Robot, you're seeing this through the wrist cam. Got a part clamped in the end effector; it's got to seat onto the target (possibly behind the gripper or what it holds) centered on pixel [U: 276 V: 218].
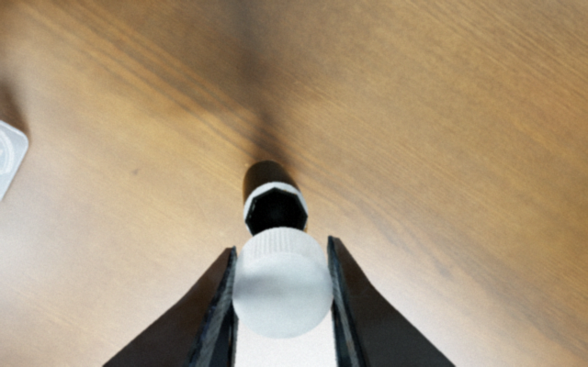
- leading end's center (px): (281, 268)
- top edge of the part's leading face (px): (282, 226)
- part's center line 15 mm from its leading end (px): (283, 296)
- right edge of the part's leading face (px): (325, 267)
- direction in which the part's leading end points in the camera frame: [-0.08, -0.27, 0.96]
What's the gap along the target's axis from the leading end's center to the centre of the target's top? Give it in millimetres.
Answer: Can't tell exactly from nearly end-on: roughly 10 to 23 mm. A look from the side would settle it.
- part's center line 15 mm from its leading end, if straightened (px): (283, 284)
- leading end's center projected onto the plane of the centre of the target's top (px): (280, 254)
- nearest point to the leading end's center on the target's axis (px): (277, 226)
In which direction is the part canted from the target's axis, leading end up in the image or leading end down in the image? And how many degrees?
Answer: up, 15 degrees
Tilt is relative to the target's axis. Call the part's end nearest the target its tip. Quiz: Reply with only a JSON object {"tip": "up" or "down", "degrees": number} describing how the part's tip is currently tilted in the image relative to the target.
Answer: {"tip": "up", "degrees": 15}
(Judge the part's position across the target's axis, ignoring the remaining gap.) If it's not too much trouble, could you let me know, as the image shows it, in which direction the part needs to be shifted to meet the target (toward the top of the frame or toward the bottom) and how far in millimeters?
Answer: Toward the top of the frame, 14.5 mm
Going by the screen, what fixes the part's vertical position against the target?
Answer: Bring it higher
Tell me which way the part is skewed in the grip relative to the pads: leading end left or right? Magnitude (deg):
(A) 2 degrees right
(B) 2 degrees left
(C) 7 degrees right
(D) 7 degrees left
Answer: B
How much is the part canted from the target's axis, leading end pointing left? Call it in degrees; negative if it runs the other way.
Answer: 0
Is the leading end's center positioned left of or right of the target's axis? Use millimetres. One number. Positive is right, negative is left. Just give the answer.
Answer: +1.3
